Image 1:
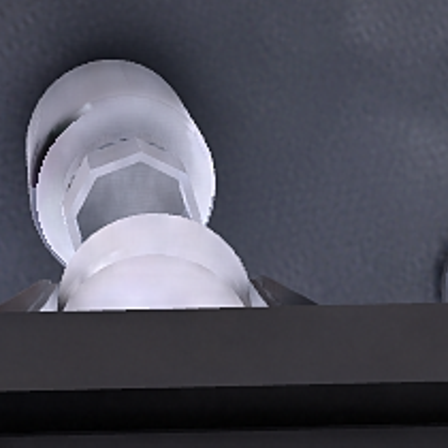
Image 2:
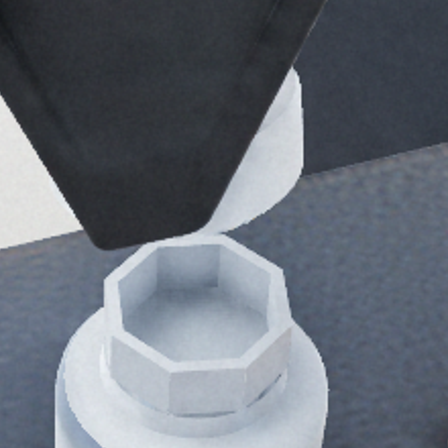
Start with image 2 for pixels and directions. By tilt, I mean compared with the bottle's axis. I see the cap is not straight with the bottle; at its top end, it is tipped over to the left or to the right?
It is tipped to the left.
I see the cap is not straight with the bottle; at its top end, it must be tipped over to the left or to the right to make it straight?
It must be tipped to the right.
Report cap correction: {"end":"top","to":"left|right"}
{"end":"top","to":"right"}
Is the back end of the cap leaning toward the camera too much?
No
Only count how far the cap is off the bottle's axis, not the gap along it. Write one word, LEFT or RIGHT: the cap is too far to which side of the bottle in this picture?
LEFT
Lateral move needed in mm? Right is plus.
3.1 mm
